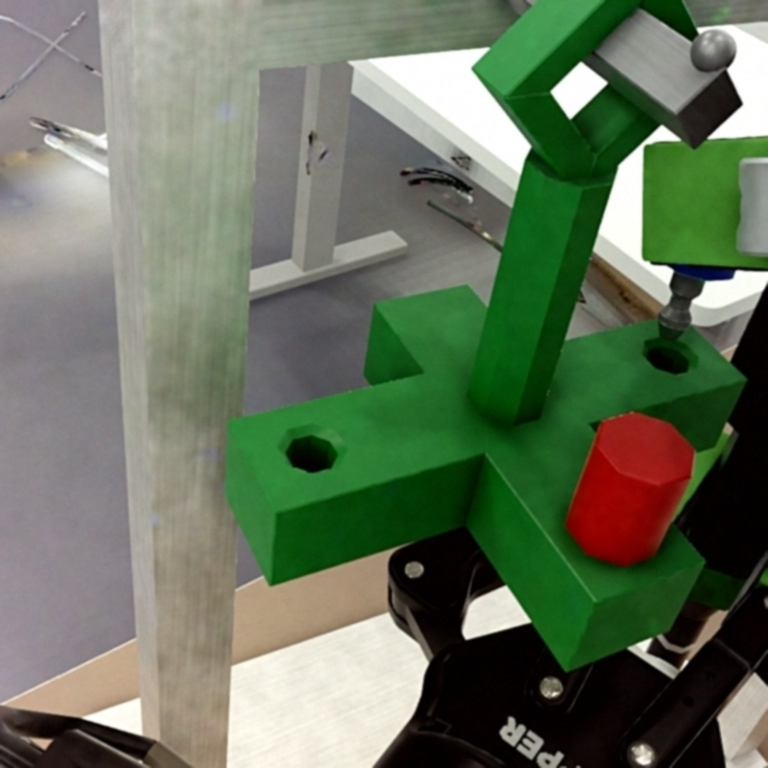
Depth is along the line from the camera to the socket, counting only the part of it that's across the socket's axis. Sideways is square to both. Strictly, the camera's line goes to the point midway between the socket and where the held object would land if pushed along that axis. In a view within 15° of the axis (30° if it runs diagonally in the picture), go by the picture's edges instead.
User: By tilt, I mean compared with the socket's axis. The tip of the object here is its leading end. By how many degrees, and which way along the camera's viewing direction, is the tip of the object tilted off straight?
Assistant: 13° toward the camera

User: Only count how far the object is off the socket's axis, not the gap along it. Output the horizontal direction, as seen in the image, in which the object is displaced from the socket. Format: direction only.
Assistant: left

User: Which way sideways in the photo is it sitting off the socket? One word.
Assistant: left

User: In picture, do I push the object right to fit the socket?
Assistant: Yes

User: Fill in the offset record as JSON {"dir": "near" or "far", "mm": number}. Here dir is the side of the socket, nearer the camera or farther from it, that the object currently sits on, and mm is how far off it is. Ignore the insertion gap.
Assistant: {"dir": "far", "mm": 1.9}

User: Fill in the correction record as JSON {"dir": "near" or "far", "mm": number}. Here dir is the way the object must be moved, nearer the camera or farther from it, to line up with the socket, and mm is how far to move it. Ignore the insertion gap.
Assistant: {"dir": "near", "mm": 1.9}

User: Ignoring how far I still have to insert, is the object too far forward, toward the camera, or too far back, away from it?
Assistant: It's too far back.
